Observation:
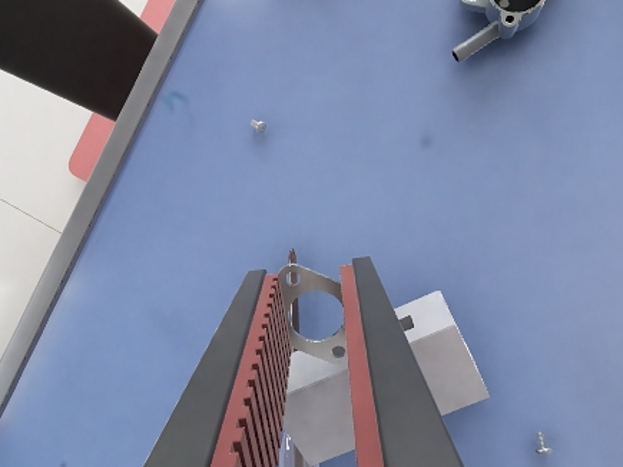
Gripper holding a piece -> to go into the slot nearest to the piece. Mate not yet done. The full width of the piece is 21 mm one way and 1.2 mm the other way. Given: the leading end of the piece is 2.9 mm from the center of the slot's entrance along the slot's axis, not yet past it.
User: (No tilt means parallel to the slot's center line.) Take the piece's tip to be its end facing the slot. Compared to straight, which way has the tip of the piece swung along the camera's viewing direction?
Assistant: Toward the camera

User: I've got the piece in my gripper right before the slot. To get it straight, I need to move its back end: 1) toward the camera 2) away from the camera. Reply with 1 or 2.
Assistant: 1

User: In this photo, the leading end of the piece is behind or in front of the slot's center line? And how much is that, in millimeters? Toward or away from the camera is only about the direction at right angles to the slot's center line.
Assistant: In front, 7.2 mm

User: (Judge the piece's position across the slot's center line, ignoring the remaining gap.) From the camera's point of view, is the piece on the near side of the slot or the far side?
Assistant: The near side.

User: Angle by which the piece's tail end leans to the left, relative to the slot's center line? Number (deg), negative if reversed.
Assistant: 1
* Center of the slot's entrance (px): [369, 339]
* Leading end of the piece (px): [345, 362]
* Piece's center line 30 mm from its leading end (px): [285, 266]
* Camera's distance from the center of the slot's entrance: 12.9 cm
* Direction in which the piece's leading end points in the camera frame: [0.48, 0.84, 0.25]
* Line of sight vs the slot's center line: 56°
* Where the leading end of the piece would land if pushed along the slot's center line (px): [350, 370]
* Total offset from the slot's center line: 11.1 mm
